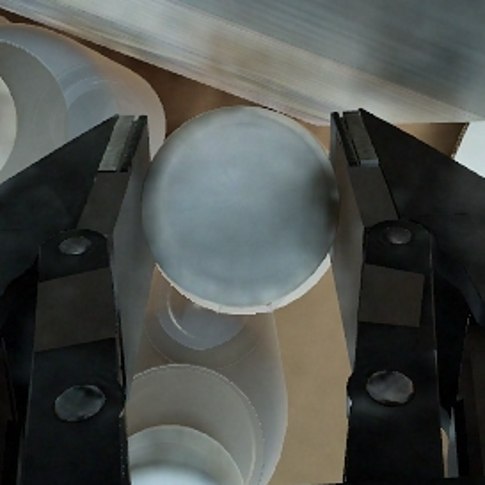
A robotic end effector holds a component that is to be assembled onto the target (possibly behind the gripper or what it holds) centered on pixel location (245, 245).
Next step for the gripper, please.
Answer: Swing the component's tail end 13.1° toward the bottom of the picture, pivoting on its leading end. Move the component 7.2 mm toward the bottom of the picture. Then guide it straight on.
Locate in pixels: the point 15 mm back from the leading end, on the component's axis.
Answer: [241, 202]
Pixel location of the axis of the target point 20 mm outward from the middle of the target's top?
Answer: [245, 265]
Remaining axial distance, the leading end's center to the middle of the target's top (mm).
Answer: Unclear from nearly end-on: roughly 7 to 23 mm. A look from the side would settle it.
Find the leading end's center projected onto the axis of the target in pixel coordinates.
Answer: [245, 254]
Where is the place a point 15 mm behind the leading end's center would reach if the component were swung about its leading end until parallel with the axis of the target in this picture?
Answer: [241, 224]
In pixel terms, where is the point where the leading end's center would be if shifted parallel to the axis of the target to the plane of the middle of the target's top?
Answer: [241, 207]
